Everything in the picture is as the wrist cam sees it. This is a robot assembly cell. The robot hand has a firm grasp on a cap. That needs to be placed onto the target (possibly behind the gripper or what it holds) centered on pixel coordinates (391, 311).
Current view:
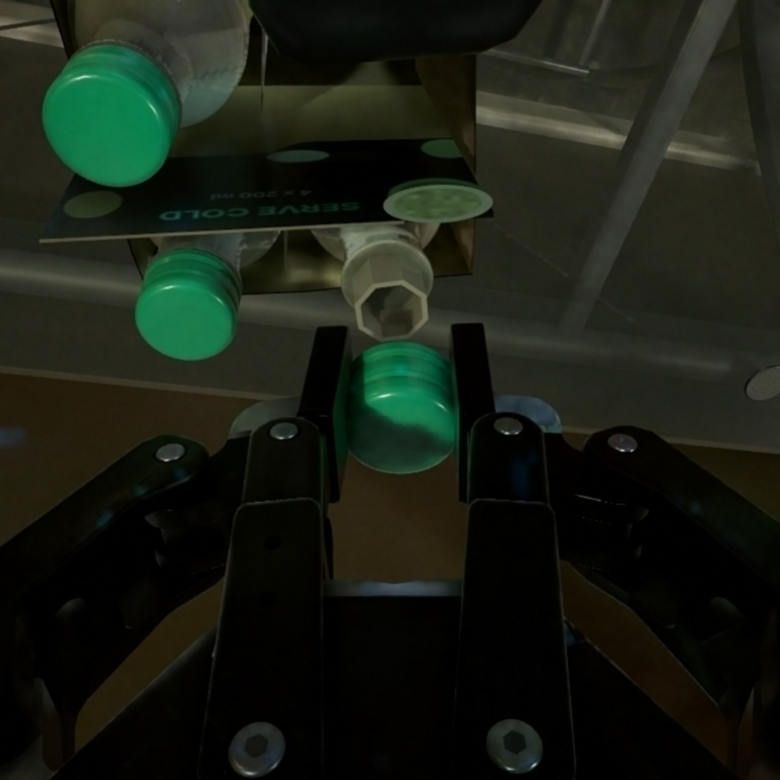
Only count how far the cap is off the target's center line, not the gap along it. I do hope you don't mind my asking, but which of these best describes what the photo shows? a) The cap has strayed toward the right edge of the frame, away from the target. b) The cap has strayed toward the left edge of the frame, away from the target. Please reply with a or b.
b
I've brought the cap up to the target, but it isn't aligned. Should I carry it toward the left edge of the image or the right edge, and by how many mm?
The right edge, 0.7 mm
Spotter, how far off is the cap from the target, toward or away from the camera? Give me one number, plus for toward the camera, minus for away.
+3.1 mm
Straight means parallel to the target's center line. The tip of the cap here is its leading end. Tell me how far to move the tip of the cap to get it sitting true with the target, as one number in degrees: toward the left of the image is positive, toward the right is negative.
6°
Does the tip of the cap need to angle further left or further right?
Further left
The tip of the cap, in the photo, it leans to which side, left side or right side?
right
